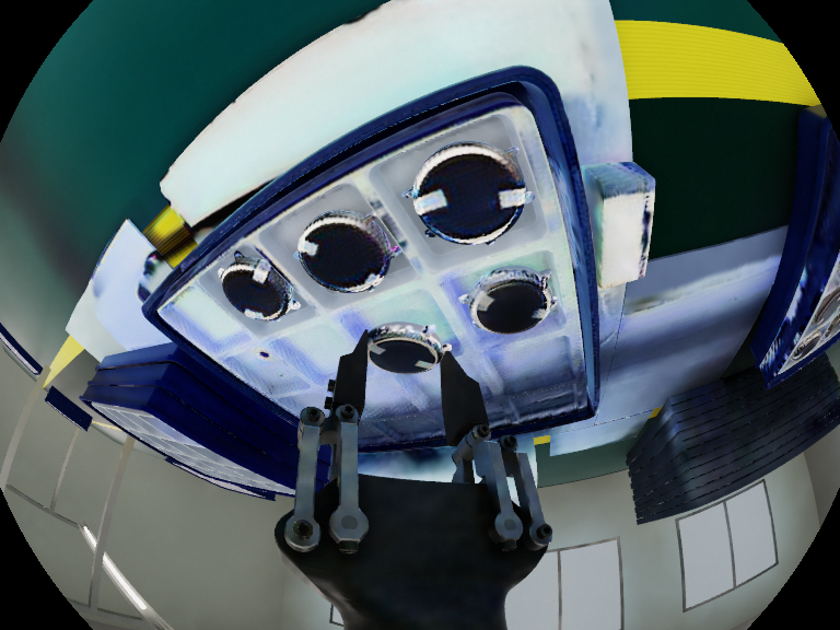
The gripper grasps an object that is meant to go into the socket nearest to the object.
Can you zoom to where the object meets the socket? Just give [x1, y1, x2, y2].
[270, 180, 520, 430]
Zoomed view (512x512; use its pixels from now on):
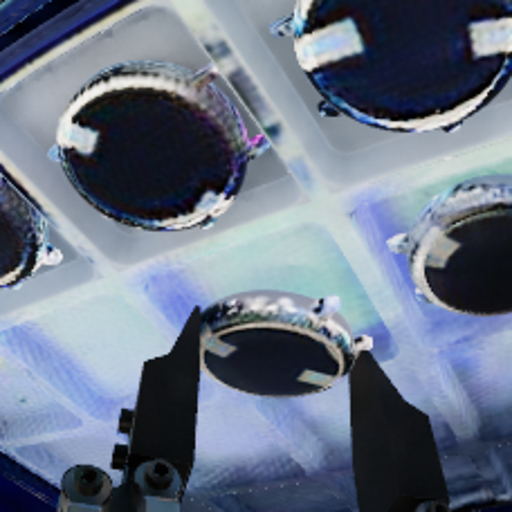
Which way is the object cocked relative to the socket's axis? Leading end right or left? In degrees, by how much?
Left, 1.2 degrees
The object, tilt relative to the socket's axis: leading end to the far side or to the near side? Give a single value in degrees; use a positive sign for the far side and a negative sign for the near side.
-5.0
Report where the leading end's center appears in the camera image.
(274, 328)
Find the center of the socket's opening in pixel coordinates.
(273, 322)
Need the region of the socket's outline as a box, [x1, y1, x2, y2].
[129, 218, 406, 395]
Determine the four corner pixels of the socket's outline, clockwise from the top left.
(129, 281), (321, 218), (406, 358), (240, 395)
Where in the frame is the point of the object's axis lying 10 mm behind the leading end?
(272, 359)
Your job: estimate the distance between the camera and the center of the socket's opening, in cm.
18.3 cm
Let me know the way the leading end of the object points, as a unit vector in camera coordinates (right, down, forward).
[0.04, -0.79, 0.61]
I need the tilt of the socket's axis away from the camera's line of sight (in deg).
51.7 degrees
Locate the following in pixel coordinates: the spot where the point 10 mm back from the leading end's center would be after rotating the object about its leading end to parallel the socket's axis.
(271, 357)
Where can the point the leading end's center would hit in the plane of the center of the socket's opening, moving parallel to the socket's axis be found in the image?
(275, 322)
